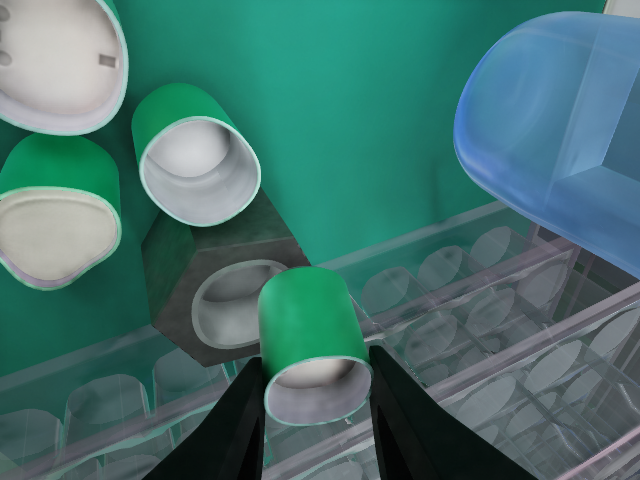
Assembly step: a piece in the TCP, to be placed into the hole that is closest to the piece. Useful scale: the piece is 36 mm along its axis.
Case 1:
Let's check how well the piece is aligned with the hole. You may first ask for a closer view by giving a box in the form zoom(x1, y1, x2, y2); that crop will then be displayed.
zoom(130, 120, 490, 480)
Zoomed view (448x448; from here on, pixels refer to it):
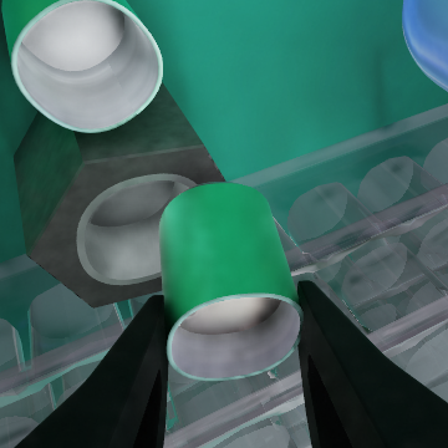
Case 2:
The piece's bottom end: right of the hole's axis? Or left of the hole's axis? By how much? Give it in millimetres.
right, 17.1 mm
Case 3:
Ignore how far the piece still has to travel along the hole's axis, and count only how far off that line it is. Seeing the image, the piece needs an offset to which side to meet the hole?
The left
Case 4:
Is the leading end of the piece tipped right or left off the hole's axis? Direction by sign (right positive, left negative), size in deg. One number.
+14.0
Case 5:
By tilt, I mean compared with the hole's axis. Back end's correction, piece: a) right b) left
a
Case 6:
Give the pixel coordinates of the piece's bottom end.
(213, 216)
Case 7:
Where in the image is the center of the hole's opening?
(145, 232)
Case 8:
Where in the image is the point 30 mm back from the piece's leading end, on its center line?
(232, 317)
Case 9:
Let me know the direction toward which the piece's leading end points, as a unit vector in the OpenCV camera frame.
[-0.17, -0.61, 0.77]
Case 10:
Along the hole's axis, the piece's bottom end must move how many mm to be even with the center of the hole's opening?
2.9 mm
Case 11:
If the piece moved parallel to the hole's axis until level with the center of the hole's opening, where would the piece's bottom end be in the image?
(209, 209)
